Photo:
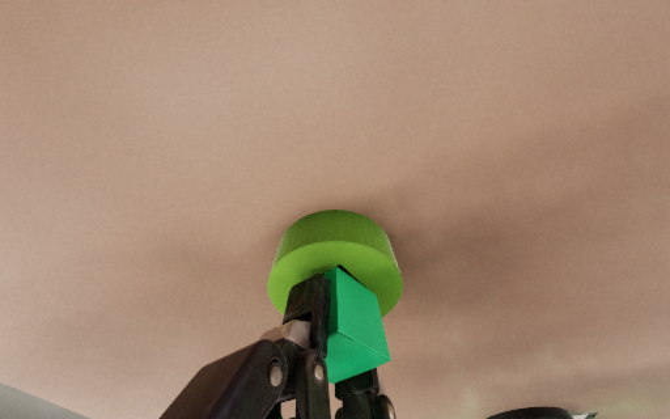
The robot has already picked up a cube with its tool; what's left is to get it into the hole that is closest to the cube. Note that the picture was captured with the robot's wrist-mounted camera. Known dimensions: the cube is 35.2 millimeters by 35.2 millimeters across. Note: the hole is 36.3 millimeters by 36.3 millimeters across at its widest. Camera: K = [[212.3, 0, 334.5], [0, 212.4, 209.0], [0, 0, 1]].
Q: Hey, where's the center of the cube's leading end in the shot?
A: (335, 295)
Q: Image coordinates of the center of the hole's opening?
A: (335, 293)
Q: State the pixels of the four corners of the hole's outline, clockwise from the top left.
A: (293, 291), (340, 263), (376, 296), (331, 318)
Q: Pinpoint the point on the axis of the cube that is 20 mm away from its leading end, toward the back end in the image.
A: (336, 328)
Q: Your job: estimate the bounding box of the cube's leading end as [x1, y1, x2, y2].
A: [293, 265, 376, 320]
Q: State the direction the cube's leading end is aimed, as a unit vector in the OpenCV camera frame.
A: [-0.03, -0.51, 0.86]
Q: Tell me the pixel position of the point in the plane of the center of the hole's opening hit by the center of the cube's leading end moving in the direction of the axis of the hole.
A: (335, 292)
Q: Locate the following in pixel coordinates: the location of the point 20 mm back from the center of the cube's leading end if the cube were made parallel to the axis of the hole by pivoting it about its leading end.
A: (335, 329)
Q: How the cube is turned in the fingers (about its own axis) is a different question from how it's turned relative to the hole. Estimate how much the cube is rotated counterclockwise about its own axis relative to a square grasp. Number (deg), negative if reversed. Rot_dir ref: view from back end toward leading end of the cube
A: 7
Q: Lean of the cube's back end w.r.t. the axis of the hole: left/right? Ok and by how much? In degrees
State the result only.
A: right, 1°
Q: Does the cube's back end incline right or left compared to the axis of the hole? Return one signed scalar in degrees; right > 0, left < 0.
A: 1
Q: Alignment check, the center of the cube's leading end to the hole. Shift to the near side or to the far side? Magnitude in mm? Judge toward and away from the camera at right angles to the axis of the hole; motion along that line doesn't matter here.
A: far side, 2 mm
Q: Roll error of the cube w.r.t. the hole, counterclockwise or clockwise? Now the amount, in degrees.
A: counterclockwise, 5°
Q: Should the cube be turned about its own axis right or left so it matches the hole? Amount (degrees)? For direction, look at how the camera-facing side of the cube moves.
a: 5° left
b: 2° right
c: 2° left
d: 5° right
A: d
